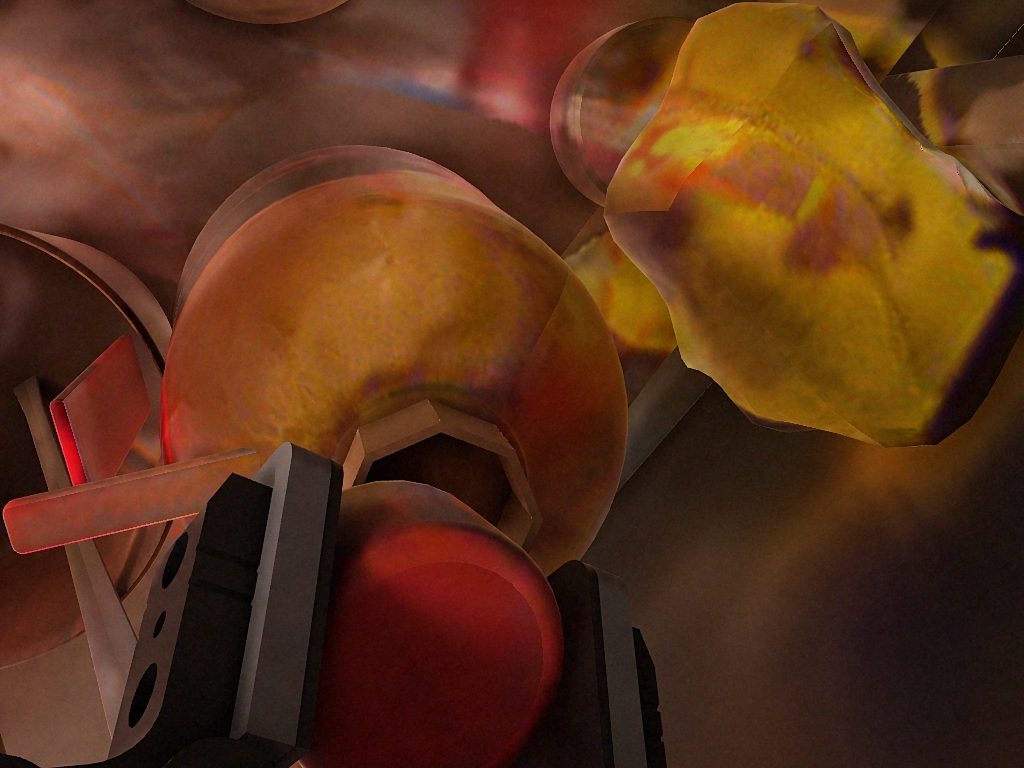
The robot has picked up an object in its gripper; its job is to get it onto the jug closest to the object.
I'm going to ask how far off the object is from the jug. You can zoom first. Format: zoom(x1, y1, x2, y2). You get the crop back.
zoom(70, 228, 610, 768)
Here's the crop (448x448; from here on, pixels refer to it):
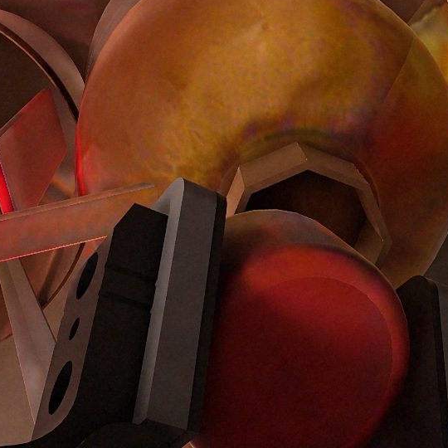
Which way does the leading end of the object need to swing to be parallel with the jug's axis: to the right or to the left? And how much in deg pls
Right, 12 degrees
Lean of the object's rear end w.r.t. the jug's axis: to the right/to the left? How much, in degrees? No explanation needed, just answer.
Right, 12 degrees
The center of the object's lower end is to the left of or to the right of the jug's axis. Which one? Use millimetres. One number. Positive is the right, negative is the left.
-11.4
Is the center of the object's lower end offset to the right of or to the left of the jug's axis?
Left
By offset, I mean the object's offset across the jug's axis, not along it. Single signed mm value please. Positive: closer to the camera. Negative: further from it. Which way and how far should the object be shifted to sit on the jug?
4.1
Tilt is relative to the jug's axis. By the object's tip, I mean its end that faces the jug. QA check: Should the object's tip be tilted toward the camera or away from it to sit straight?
The tip should be tilted 4° away from the camera.
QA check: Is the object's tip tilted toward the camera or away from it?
The tip is tilted 4° toward the camera.
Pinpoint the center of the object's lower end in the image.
[256, 315]
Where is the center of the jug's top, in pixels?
[307, 246]
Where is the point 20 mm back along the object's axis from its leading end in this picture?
[298, 367]
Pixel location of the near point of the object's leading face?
[227, 214]
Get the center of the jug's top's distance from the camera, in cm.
16.4 cm
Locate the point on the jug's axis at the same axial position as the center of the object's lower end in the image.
[317, 270]
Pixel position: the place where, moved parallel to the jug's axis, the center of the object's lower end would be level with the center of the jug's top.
[251, 287]
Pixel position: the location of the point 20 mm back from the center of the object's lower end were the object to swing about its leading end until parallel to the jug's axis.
[267, 369]
